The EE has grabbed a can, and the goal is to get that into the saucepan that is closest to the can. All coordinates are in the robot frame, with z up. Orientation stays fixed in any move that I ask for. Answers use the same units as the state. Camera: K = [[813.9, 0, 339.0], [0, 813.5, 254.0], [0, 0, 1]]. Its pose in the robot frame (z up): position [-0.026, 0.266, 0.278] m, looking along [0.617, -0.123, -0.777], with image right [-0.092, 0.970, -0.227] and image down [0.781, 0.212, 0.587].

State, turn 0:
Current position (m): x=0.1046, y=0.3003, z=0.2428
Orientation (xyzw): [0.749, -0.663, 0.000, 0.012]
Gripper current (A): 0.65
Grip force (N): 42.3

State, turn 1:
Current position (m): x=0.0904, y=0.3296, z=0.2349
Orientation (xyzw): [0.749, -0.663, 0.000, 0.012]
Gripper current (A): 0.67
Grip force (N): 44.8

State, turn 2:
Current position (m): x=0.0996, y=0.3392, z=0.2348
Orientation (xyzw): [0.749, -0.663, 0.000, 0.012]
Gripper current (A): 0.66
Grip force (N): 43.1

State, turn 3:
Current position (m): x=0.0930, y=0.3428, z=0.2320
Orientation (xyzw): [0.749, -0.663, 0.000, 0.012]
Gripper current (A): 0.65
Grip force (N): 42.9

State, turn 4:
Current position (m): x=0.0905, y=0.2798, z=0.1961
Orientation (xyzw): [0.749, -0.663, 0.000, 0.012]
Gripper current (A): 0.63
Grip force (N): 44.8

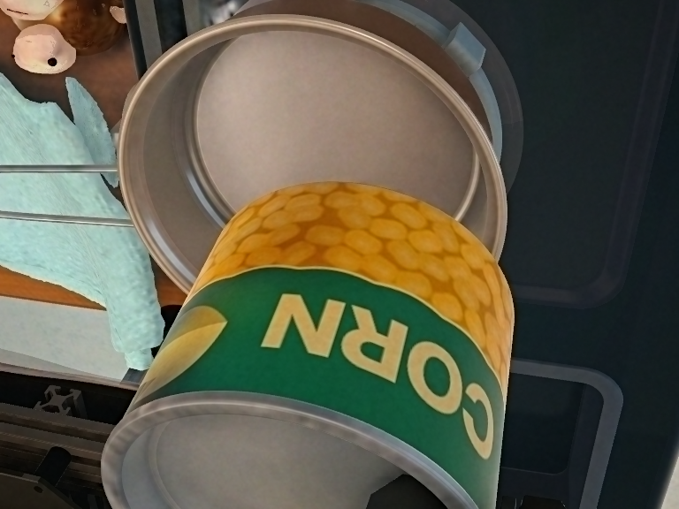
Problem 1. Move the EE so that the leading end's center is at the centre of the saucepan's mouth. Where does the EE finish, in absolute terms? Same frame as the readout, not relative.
x=0.0894, y=0.2602, z=0.1679

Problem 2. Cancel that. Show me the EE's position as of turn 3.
x=0.0930, y=0.3428, z=0.2320
